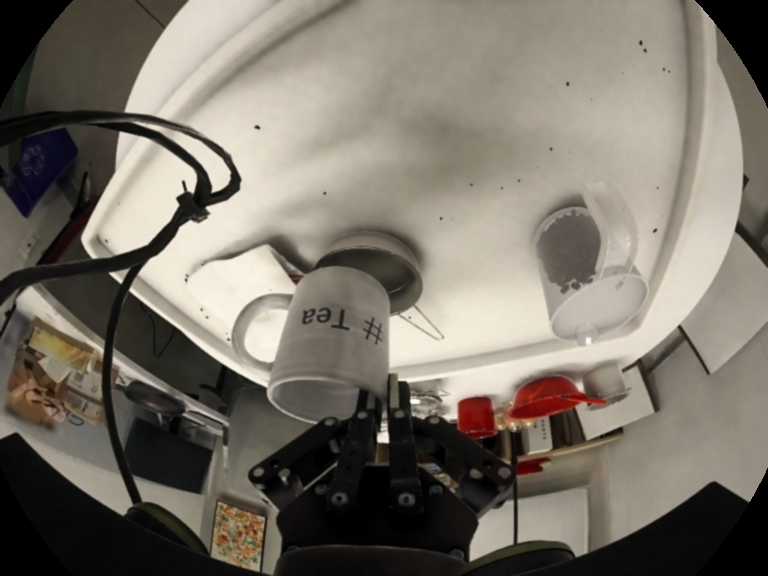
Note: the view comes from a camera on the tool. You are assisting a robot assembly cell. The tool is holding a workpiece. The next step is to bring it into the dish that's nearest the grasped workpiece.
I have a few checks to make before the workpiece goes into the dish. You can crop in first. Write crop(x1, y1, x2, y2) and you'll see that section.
crop(210, 200, 470, 460)
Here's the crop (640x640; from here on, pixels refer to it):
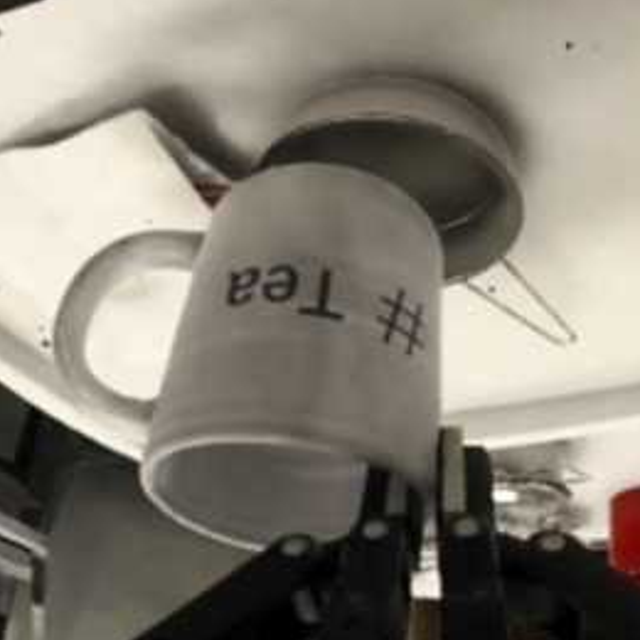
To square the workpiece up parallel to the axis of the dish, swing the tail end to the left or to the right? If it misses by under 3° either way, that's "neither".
neither
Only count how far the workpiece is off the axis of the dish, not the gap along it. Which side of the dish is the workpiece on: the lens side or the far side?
the far side
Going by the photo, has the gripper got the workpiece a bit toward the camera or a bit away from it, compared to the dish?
A bit away from the camera, 4.2 mm.
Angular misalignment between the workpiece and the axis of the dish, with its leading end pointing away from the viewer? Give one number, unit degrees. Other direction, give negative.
7.6
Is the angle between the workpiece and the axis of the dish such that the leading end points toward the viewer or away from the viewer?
away
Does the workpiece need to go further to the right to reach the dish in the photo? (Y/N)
Y
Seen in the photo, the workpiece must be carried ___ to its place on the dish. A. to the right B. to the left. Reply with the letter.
A
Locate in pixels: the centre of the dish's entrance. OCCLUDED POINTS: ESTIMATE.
(385, 216)
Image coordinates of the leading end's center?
(323, 251)
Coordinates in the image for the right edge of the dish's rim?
(508, 236)
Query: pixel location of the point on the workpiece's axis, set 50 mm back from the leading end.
(306, 372)
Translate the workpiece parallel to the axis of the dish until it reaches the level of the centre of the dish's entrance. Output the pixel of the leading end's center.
(330, 215)
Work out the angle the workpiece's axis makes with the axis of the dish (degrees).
7.8°
